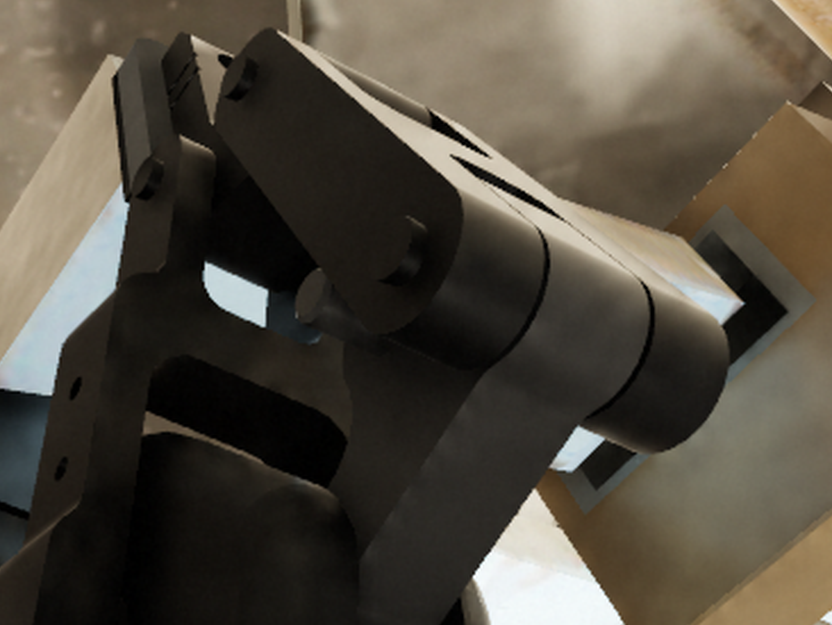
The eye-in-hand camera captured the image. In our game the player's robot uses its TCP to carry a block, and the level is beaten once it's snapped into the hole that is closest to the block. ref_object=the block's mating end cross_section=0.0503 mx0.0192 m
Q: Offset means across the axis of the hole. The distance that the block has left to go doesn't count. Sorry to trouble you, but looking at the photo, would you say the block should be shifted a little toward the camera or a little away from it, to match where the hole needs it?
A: toward

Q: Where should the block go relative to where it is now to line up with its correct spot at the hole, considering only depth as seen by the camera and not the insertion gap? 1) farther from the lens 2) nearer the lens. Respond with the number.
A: 2

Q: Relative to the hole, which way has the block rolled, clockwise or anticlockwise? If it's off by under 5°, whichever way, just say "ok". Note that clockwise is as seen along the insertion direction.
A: ok

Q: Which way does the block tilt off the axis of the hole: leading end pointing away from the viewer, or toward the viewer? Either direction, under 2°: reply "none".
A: none

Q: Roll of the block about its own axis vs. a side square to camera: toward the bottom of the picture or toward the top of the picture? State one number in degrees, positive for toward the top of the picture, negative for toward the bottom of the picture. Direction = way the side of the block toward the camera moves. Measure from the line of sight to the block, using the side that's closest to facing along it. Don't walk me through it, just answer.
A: -35
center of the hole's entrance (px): (653, 362)
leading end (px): (626, 356)
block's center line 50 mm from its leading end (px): (467, 320)
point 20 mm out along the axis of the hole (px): (592, 349)
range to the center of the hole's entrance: 30.7 cm
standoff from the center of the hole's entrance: 3.2 mm
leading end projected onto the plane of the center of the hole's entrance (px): (635, 358)
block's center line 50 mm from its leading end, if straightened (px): (463, 321)
